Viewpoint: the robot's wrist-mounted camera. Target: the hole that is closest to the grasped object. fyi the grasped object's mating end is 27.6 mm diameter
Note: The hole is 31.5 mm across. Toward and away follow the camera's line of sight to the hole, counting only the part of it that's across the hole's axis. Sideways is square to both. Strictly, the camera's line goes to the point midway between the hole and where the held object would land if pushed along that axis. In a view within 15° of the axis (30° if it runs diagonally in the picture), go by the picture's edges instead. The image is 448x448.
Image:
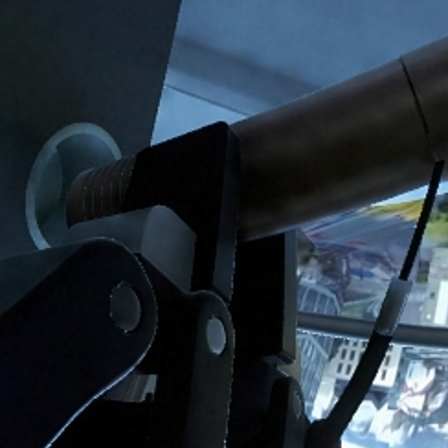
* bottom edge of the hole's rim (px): [68, 254]
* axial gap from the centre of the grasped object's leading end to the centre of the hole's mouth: 5.3 mm
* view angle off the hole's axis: 47.8°
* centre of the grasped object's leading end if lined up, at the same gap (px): [96, 197]

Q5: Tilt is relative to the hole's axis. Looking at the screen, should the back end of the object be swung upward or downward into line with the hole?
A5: downward

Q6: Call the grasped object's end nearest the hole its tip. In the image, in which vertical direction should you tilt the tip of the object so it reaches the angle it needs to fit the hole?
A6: Up
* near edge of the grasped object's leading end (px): [64, 216]
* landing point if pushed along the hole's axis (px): [86, 219]
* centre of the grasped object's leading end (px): [101, 222]
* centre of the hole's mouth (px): [80, 194]
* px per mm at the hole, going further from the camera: 2.7

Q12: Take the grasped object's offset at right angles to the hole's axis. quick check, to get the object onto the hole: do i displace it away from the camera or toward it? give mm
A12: toward the camera, 4.0 mm
